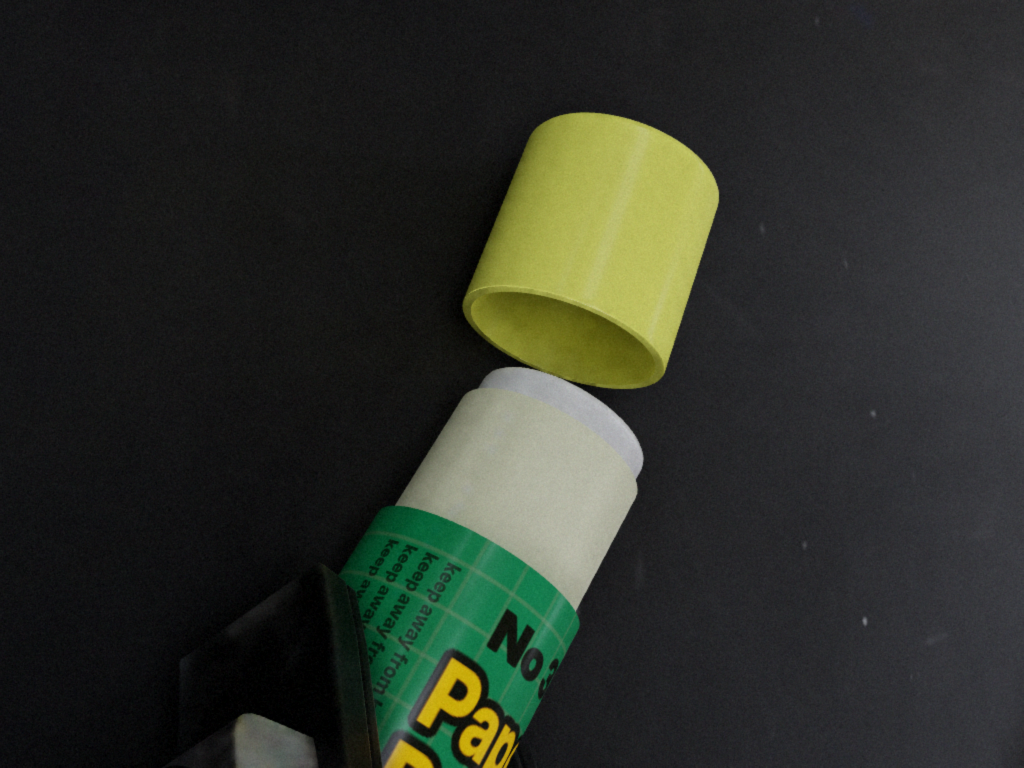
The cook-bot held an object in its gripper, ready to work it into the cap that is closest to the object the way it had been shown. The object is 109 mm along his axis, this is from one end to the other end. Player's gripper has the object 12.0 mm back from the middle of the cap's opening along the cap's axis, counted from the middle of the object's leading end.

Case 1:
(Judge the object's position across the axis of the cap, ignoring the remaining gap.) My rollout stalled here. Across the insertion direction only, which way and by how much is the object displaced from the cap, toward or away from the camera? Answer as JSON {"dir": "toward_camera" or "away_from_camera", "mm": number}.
{"dir": "toward_camera", "mm": 2.5}
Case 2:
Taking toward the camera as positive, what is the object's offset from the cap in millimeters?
2.5 mm
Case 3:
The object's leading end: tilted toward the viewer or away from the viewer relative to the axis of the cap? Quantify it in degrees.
6.6° away
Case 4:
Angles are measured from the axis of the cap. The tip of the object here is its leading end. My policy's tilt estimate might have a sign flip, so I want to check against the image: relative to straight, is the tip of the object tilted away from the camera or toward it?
The tip is tilted away from the camera.
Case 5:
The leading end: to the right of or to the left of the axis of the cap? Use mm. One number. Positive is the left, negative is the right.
-4.0
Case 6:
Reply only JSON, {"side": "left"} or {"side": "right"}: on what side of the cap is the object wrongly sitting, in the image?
{"side": "right"}
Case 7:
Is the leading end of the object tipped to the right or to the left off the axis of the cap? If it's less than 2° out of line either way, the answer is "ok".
right
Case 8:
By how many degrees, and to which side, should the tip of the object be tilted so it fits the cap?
9.7° to the left
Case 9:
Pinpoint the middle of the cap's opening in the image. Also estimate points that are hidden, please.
(561, 341)
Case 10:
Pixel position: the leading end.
(563, 421)
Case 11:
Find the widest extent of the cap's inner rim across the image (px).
191
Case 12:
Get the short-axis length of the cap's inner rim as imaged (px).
70
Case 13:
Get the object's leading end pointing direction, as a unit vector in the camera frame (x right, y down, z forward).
[0.47, -0.78, 0.41]
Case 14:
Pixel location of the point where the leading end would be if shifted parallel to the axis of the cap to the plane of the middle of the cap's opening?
(590, 344)
